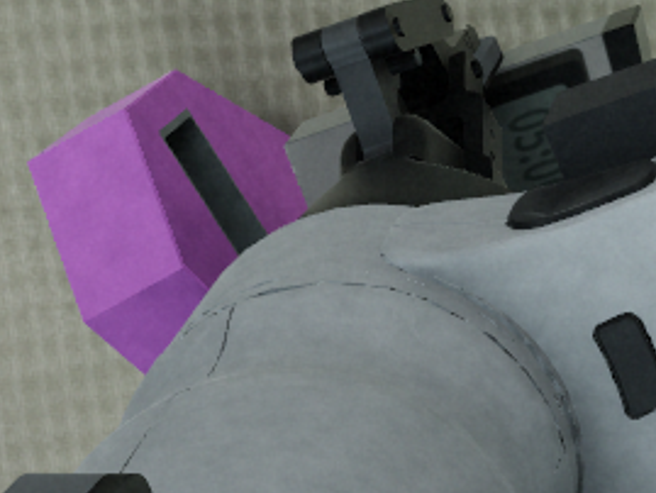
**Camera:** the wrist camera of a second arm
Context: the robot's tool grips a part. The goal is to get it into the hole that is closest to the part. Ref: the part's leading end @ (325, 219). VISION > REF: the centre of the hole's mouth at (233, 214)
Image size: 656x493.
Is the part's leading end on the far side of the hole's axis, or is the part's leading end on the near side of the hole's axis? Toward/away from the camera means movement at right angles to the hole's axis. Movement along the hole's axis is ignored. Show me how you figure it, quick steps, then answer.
Leading end at (325, 219), hole at (233, 214)
Gap along the axis ≈ 20.1 mm
Pushed straight in, it lands at (265, 252)
Its miss has a component of 7.9 px to the far side
Scale that way ≈ 1.31 px/mm
Offset = 7.9 / 1.31 = 6.0 mm
Final answer: far side
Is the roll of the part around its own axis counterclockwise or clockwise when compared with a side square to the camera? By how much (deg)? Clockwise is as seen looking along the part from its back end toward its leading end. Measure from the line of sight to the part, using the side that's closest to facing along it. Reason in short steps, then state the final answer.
Across its leading end, its midline runs from (291, 133) to (359, 303)
Square to the camera, that would run from (298, 128) to (352, 309)
So it's rolled about 15° counterclockwise
Final answer: counterclockwise, 15°
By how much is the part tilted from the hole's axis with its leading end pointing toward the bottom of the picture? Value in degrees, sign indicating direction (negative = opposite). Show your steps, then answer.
Leading end at (325, 219)
50 mm back along its center line: (491, 168)
If it were straight, that would be at (477, 135)
The difference has a component of 35.6 px toward the bottom of the picture
At about 3.51 px/mm, that's 35.6 / 3.51 = 10.1 mm
Its back end leans asin(10.1 / 50) = 12° that way, so its leading end points toward the top of the picture
Final answer: -12
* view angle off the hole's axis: 69°
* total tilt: 12°
